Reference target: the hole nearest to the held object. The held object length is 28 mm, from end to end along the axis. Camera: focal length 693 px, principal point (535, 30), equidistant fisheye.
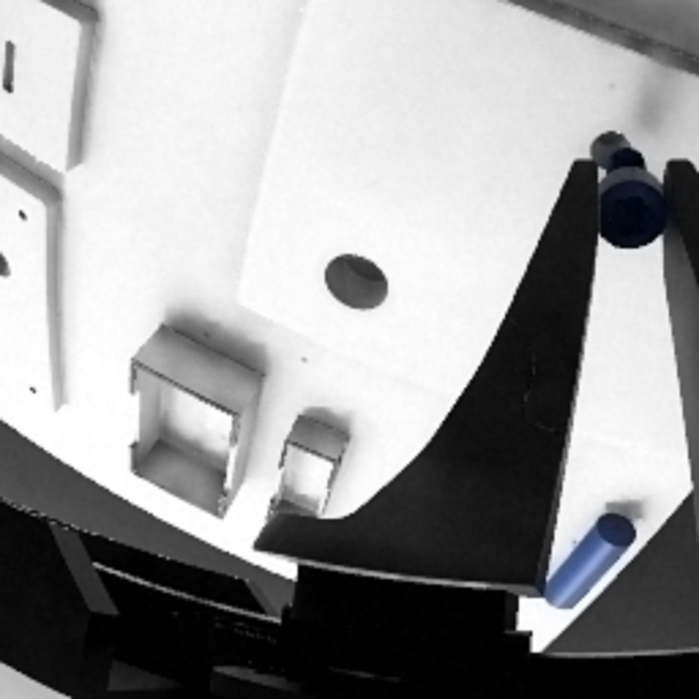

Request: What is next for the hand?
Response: Swing the held object's back end 6 degrees farther from the camera, pivoting on its leading end. Move the held object 3 mm left. Then guide it straight in.
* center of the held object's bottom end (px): (625, 165)
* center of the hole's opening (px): (611, 151)
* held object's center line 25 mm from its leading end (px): (630, 209)
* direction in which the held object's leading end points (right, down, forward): [0.09, -0.12, 0.99]
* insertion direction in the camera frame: [0.07, -0.22, 0.97]
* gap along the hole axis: 8 mm
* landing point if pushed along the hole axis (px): (623, 150)
